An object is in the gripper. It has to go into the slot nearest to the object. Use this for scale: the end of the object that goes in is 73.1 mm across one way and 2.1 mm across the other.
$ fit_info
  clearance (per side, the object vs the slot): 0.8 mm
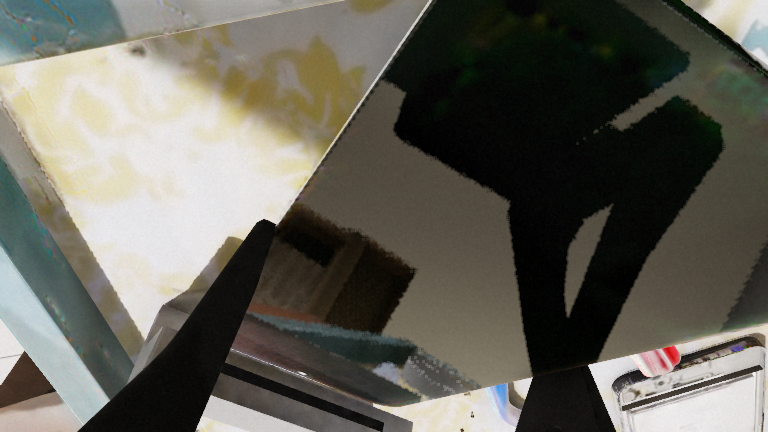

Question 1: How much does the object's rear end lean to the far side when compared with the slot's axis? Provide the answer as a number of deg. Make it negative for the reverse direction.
-9
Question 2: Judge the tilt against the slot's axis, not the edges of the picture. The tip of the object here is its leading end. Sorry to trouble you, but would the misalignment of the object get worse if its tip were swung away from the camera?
Yes
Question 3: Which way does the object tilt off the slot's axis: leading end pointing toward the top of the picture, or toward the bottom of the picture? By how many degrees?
0°
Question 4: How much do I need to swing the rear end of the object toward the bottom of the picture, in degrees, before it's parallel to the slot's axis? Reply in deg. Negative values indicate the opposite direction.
0
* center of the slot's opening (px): (298,395)
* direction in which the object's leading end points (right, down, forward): [-0.44, 0.40, 0.80]
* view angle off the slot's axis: 27°
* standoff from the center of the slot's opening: 7.5 mm
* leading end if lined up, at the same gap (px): (308,391)
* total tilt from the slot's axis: 9°
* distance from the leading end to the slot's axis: 7.3 mm
